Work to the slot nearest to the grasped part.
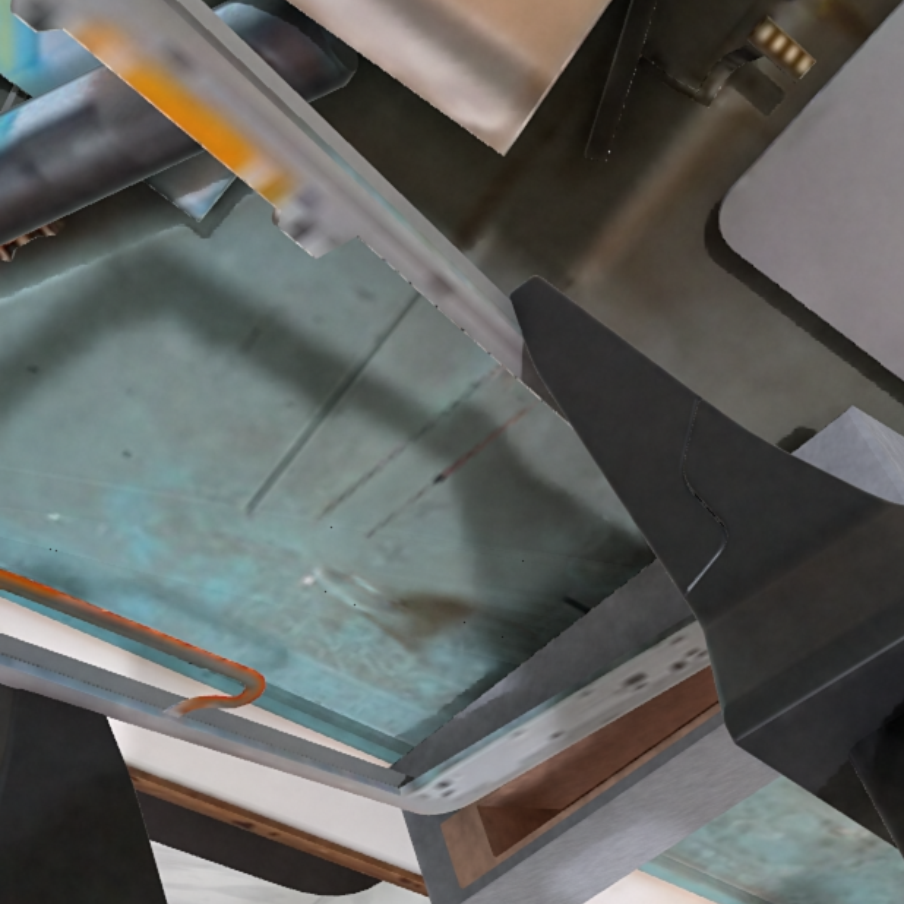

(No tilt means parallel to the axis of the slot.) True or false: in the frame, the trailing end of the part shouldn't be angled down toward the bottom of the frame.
False
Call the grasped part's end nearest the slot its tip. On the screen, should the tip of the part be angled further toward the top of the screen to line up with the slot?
Yes
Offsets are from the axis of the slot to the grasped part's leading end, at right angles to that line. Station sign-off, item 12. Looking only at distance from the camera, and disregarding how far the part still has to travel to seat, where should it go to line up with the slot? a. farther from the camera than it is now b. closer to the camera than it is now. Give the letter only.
a
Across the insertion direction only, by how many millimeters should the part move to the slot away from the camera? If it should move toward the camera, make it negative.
+1 mm
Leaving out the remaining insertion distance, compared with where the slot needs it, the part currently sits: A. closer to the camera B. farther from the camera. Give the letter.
A
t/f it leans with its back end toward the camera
true
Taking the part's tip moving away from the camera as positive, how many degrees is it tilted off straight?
7°
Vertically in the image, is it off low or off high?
High
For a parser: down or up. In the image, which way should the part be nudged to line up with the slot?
down
